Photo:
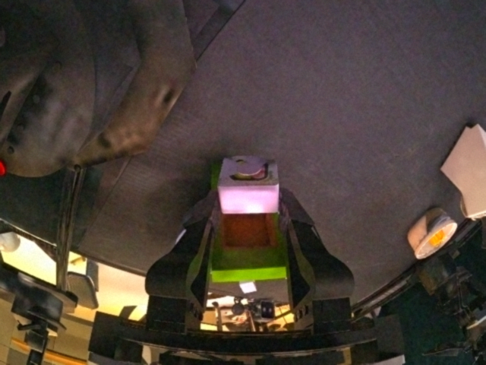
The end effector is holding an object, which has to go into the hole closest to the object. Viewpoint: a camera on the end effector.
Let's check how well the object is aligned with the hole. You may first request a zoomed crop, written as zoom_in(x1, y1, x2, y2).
zoom_in(180, 150, 300, 270)
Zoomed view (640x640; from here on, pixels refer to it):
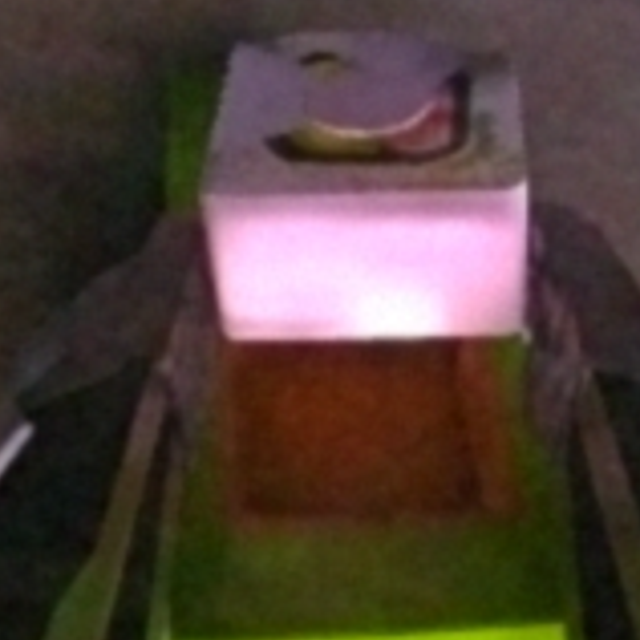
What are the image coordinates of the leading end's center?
x=377, y=241
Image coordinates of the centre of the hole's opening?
x=361, y=405
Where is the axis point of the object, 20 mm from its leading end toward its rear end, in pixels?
x=368, y=114
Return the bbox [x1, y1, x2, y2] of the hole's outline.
[228, 307, 511, 518]
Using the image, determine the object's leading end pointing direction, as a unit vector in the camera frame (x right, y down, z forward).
[0.07, 0.82, 0.57]
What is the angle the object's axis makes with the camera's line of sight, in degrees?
52°
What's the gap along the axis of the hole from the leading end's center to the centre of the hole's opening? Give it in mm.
33.1 mm
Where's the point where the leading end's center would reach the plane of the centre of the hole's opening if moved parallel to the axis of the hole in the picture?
x=357, y=404
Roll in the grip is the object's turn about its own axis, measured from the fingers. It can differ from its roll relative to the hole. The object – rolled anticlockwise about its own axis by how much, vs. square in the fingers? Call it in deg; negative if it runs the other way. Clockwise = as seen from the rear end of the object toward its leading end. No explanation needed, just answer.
-3
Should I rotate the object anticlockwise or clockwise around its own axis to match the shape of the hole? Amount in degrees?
Anticlockwise, 9°
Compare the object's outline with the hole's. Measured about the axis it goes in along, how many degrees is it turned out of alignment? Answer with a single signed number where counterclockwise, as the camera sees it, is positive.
-9 degrees
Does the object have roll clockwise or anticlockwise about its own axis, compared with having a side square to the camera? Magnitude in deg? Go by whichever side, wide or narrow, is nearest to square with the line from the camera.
Clockwise, 5°
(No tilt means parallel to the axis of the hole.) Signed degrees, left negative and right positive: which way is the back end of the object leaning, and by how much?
-9°
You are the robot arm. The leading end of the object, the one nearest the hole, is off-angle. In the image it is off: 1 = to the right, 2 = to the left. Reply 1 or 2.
1
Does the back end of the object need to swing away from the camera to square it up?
No
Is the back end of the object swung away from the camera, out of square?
Yes
